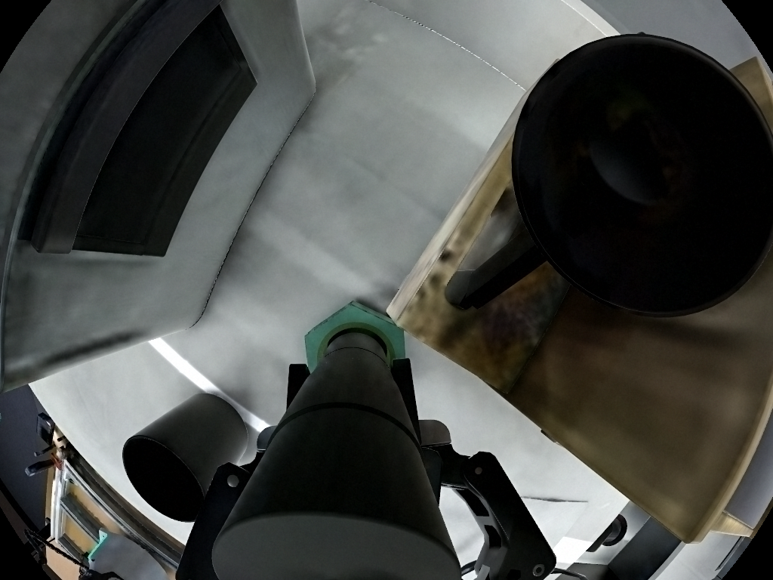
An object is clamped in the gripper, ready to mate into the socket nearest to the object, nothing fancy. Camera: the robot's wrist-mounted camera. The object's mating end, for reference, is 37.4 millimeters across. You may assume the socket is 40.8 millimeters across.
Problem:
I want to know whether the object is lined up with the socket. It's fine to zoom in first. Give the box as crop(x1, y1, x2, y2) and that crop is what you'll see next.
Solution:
crop(180, 290, 450, 560)
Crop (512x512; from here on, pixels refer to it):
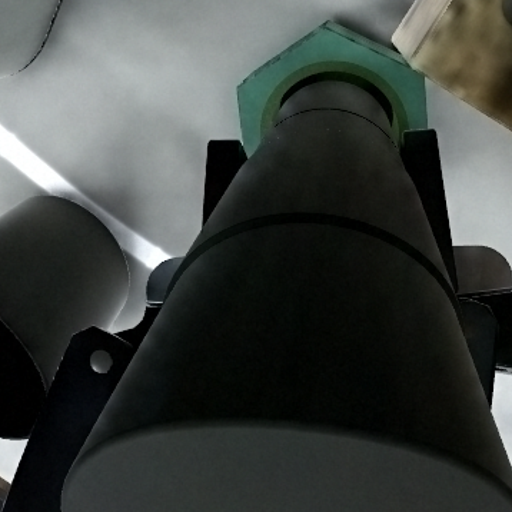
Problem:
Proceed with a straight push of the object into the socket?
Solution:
Yes. It's lined up and straight, so slide it straight in.
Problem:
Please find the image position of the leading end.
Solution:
(332, 138)
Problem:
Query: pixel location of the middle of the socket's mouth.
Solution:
(334, 134)
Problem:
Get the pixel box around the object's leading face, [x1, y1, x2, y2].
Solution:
[273, 80, 391, 194]
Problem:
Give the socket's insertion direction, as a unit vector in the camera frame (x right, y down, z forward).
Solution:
[-0.08, -0.03, 1.00]
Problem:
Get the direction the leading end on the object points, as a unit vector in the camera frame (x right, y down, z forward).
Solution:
[-0.08, 0.00, 1.00]
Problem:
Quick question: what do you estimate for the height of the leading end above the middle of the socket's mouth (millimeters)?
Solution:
1.8
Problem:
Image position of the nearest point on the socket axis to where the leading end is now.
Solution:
(334, 135)
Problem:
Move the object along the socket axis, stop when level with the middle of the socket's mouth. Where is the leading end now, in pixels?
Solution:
(332, 137)
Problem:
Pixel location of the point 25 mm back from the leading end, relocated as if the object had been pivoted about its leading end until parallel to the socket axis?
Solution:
(329, 163)
